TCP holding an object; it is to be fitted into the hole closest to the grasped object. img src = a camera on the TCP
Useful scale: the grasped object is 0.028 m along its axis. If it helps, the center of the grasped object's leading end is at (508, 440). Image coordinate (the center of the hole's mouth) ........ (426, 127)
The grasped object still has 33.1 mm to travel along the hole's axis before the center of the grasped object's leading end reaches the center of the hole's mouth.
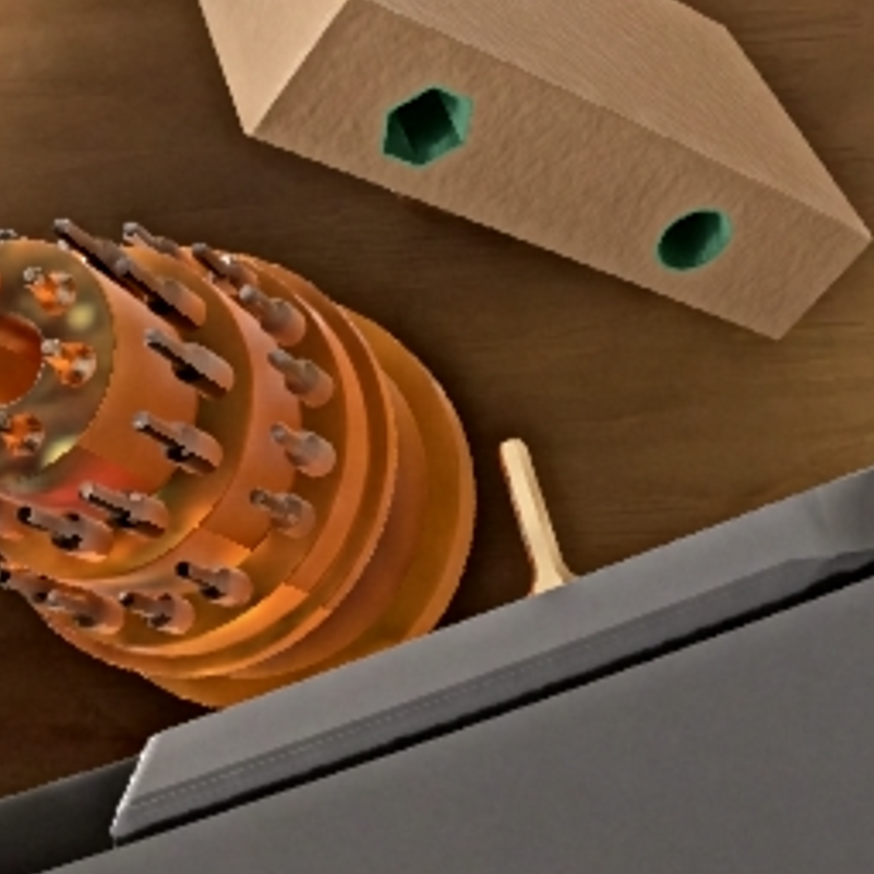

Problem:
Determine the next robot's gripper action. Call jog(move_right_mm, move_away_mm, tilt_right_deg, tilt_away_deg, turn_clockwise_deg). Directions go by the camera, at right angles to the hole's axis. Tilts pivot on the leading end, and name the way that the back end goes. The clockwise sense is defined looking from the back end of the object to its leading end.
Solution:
jog(3.9, 0.4, 7, -20, 0)
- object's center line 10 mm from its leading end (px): (550, 577)
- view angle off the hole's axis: 41°
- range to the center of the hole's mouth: 14.1 cm
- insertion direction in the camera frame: [-0.30, -0.72, 0.62]
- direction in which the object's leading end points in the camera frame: [-0.28, -0.91, 0.31]
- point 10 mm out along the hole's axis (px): (462, 204)
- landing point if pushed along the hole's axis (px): (380, 144)
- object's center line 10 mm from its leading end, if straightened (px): (557, 552)
